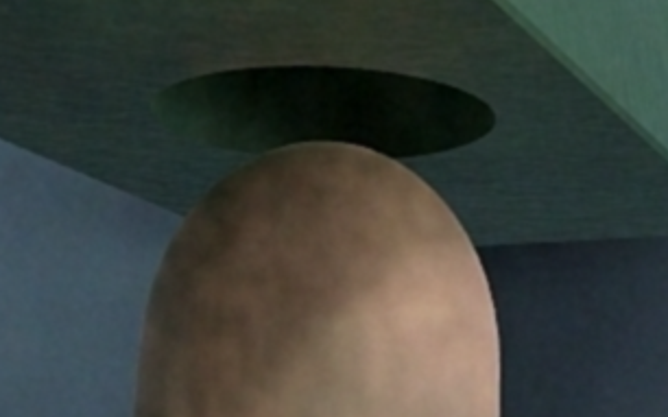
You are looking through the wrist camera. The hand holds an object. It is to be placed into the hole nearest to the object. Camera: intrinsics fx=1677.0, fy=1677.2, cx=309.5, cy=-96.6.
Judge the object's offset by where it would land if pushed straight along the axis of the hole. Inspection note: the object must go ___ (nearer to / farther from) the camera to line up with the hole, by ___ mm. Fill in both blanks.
Farther from, 3 mm
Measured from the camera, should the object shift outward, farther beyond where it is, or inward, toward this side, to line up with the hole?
Outward
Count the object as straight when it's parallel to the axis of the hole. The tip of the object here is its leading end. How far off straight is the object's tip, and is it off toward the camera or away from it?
7°, away from the camera
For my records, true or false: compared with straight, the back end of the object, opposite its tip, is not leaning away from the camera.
True
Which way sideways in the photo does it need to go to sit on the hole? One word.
left
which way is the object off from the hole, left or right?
right
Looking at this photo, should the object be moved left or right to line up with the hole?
It should be moved left.
